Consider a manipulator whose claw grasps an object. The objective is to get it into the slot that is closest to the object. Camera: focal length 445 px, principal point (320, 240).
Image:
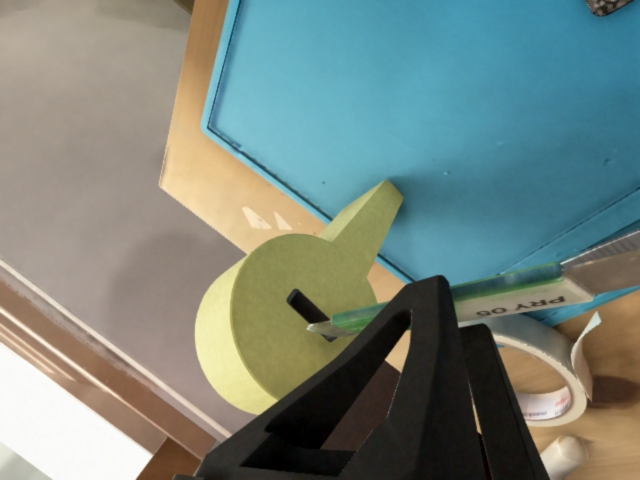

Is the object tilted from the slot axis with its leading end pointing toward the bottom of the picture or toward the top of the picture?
up

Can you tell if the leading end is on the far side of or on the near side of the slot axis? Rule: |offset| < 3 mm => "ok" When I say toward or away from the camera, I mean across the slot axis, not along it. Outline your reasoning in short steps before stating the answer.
Leading end at (317, 332), slot at (314, 316)
Gap along the axis ≈ 5.6 mm
Pushed straight in, it lands at (310, 335)
Its miss has a component of 10.0 px to the near side
Scale that way ≈ 1.96 px/mm
Offset = 10.0 / 1.96 = 5.1 mm
=> near side

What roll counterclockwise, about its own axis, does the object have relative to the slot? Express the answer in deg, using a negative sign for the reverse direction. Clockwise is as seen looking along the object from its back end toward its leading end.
30

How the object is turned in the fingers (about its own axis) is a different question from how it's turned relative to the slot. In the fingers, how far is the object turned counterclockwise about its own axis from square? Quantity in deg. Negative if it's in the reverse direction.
26

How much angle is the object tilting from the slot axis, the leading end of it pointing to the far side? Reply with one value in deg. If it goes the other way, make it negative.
-7

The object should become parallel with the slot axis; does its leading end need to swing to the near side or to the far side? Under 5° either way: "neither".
far side
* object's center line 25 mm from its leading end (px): (361, 323)
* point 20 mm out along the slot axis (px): (341, 305)
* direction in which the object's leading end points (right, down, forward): [-0.66, 0.28, 0.70]
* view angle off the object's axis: 42°
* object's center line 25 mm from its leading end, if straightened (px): (354, 320)
